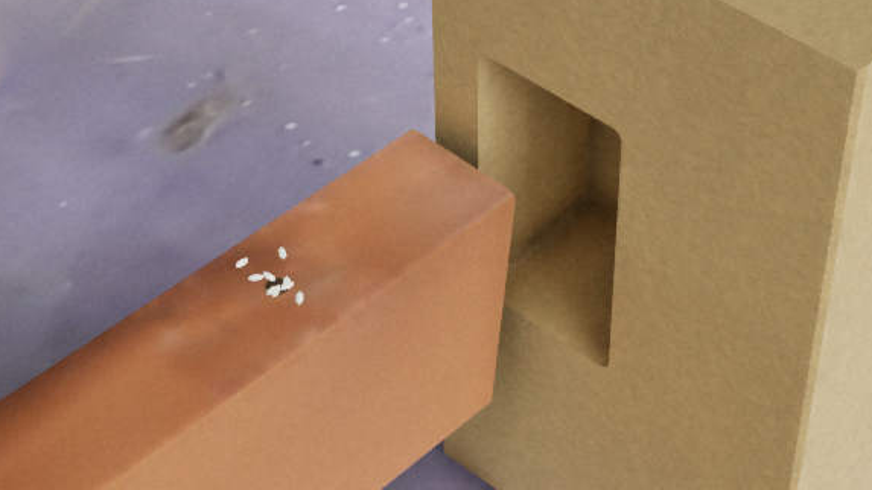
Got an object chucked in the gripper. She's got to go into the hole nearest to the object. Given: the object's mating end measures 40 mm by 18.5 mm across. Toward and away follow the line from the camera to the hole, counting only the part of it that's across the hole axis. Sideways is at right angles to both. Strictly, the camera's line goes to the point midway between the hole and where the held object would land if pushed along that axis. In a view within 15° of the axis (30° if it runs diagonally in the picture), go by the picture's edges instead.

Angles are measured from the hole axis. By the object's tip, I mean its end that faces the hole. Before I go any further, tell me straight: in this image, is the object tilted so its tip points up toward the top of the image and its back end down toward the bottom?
No
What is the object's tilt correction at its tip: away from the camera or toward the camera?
The tip needs 5° toward the camera.
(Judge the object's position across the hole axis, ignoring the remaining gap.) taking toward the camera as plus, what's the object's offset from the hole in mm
-18.5 mm
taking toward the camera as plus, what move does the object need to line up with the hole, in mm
+18.5 mm
